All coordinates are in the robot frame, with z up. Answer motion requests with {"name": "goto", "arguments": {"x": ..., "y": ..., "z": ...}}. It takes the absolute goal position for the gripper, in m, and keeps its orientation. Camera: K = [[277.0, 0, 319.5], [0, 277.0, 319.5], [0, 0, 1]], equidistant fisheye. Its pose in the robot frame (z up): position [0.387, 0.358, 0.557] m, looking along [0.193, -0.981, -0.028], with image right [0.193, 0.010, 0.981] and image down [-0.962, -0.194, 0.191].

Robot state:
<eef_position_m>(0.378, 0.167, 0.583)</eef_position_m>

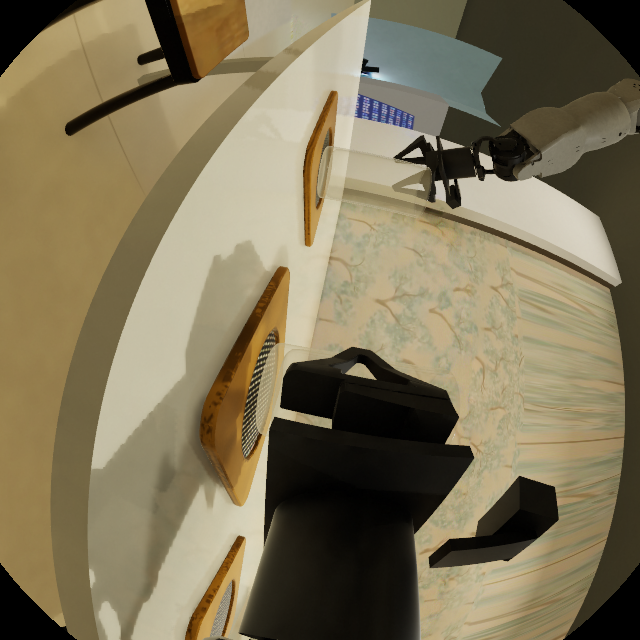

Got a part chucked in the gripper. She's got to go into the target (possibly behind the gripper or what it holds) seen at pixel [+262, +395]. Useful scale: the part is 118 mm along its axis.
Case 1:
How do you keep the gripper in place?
{"name": "goto", "arguments": {"x": 0.378, "y": 0.167, "z": 0.583}}
